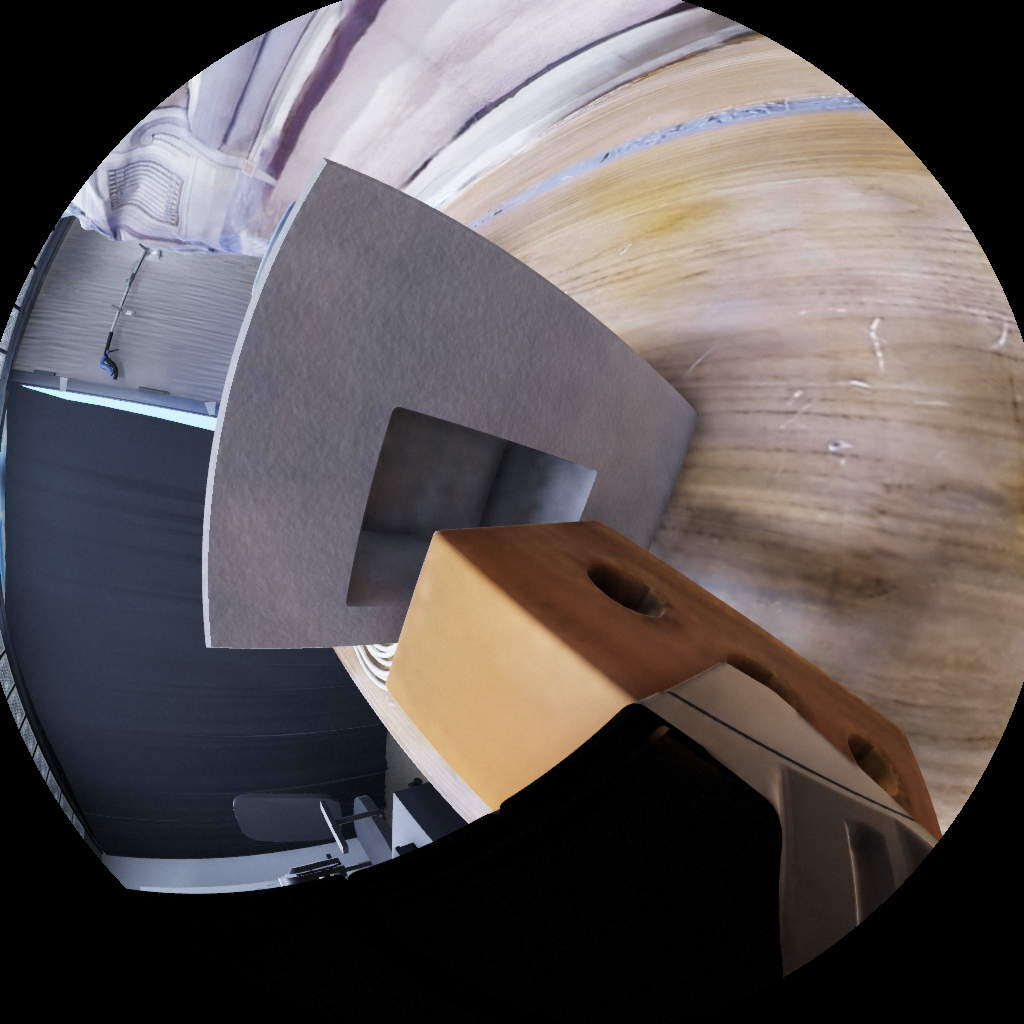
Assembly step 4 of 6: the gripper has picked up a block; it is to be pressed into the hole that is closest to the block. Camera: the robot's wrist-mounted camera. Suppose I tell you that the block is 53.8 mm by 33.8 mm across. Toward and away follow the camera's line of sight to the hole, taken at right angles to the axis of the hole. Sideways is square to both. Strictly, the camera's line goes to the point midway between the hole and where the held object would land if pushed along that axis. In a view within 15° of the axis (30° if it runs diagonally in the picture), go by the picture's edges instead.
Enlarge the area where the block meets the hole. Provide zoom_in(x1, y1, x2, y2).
zoom_in(220, 270, 740, 790)
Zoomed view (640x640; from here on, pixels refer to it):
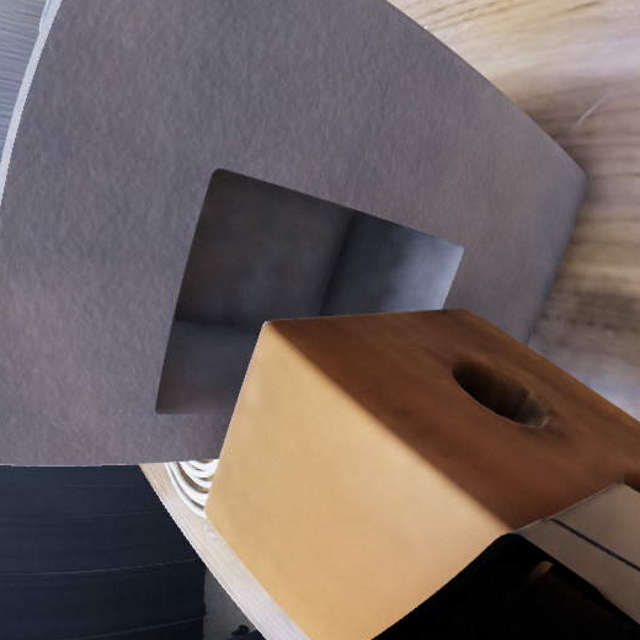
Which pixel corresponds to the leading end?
(352, 395)
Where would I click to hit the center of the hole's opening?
(334, 318)
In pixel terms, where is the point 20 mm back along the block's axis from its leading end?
(441, 470)
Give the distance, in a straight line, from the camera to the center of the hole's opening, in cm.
8.0 cm
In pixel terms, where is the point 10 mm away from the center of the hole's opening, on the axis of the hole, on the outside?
(370, 342)
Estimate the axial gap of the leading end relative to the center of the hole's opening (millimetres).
9
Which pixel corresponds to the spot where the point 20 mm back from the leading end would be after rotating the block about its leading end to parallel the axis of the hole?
(435, 463)
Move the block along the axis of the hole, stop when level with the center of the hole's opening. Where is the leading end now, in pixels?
(322, 370)
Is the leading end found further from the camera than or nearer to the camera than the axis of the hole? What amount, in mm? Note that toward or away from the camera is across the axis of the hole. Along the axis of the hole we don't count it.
6 mm further
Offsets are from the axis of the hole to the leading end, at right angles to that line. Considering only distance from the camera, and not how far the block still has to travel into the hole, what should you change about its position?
Move it closer to the camera
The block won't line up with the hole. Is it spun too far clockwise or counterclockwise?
It's spun 3° too far counterclockwise.
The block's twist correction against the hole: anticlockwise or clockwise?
The twist correction is clockwise.
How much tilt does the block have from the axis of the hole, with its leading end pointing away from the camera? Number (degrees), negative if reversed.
-13
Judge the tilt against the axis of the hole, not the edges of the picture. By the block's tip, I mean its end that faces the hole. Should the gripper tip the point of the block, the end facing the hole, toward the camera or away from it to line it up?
Away from it
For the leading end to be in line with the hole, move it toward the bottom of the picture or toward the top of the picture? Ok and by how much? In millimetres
9 mm up
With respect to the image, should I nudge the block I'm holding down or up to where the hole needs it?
up
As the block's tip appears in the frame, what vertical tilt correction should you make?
Tip tilted down
